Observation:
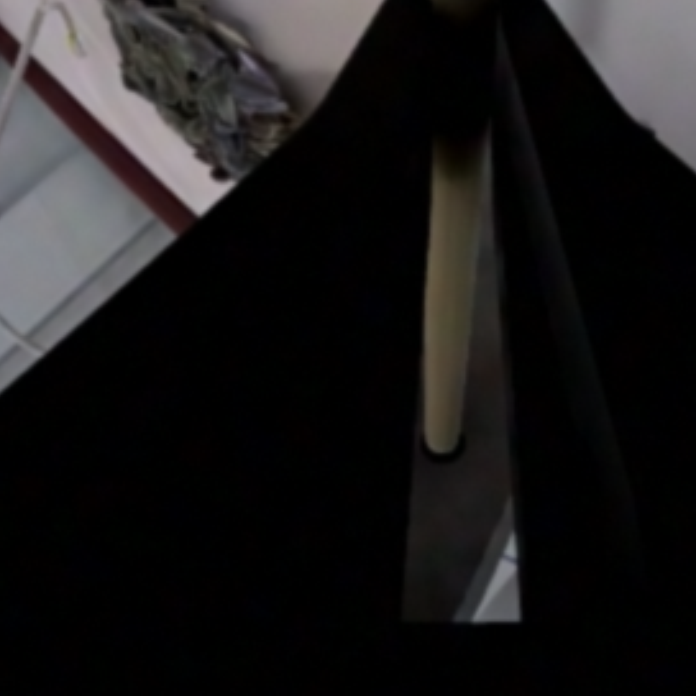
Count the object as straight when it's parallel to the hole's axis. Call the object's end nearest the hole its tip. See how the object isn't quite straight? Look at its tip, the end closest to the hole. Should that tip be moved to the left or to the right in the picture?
Right

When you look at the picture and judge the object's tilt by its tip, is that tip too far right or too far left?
The tip is too far left.

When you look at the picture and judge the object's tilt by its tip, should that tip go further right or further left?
The tip should go further right.

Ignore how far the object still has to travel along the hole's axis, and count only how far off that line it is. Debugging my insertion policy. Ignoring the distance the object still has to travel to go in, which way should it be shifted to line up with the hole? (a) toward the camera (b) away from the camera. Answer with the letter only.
b

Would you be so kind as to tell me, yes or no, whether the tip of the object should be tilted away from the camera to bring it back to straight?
Yes

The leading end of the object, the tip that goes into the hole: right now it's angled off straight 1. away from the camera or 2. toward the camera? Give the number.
2

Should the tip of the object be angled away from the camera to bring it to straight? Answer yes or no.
yes
